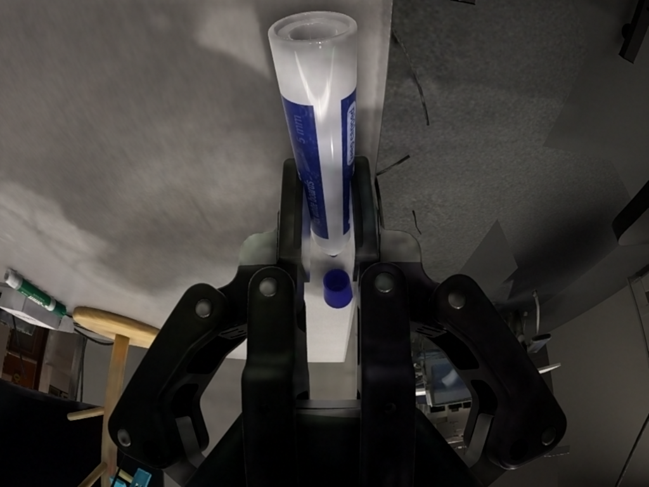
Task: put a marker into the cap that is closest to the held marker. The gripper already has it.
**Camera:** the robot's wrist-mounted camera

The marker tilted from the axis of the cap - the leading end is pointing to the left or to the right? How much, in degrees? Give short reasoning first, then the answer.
Leading end at [334, 255]
50 mm back along its center line: [329, 199]
If it were straight, that would be at [326, 188]
The difference has a component of 1.5 px to the right
At about 2.77 px/mm, that's 1.5 / 2.77 = 0.5 mm
Its back end leans asin(0.5 / 50) = 1° that way, so its leading end points to the left
Answer: left, 1°

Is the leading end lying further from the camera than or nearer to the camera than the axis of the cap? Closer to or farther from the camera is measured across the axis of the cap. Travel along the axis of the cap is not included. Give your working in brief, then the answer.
Leading end at [334, 255], cap at [336, 280]
Gap along the axis ≈ 24.3 mm
Pushed straight in, it lands at [336, 275]
Its miss has a component of 5.0 px further from the camera
Scale that way ≈ 1.57 px/mm
Offset = 5.0 / 1.57 = 3.2 mm
Answer: further

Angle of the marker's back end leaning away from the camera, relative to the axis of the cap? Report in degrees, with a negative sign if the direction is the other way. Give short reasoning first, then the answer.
Leading end at [334, 255]
50 mm back along its center line: [329, 199]
If it were straight, that would be at [326, 188]
The difference has a component of 11.0 px nearer to the camera
At about 2.07 px/mm, that's 11.0 / 2.07 = 5.3 mm
Its back end leans asin(5.3 / 50) = 6° that way, so its leading end points further from the camera
Answer: -6

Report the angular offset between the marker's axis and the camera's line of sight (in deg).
23°

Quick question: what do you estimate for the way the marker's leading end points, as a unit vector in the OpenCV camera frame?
[0.06, 0.43, 0.90]

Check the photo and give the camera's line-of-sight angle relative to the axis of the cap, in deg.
24°

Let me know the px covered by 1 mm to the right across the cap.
1.7

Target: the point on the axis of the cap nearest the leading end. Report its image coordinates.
[334, 260]
